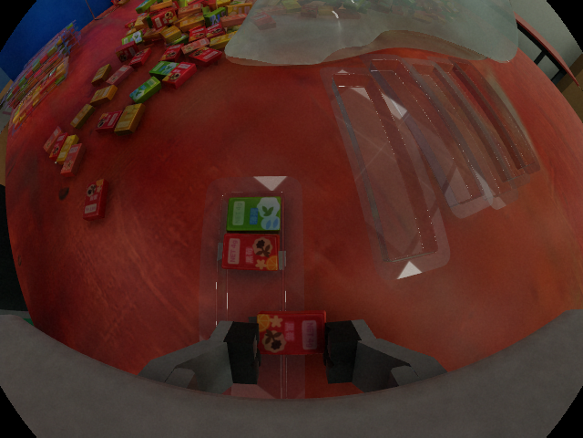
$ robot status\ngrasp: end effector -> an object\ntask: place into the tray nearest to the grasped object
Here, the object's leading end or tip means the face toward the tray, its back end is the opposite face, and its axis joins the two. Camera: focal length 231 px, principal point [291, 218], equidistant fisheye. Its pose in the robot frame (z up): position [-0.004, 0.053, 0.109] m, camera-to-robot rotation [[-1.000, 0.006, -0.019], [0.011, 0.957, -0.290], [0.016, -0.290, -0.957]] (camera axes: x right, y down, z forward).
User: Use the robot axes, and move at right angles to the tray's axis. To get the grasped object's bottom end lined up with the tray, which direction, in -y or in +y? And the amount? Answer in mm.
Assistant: +y, 1 mm
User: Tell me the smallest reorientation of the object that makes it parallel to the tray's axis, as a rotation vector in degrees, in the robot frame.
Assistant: [7, 0, 0]
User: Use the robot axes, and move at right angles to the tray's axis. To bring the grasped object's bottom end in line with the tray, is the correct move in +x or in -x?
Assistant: +x
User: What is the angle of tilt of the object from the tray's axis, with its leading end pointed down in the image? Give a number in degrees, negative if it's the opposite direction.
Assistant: -7.0
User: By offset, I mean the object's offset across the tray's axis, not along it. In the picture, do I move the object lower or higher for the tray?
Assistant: Move it lower in the picture.
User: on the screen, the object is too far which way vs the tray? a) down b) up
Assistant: b
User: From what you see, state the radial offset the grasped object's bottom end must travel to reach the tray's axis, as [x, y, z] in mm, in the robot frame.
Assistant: [17.7, 1.1, 0.0]
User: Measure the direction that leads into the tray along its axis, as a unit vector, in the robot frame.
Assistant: [0.00, 0.00, -1.00]
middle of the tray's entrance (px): [250, 330]
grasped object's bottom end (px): [293, 330]
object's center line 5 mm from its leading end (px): [293, 334]
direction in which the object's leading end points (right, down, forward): [-0.01, 0.17, 0.99]
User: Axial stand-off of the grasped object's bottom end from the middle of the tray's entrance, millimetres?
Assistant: Unclear when looking along the axis: roughly 0 to 11 mm. A look from the side would settle it.
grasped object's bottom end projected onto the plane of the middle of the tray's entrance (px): [292, 328]
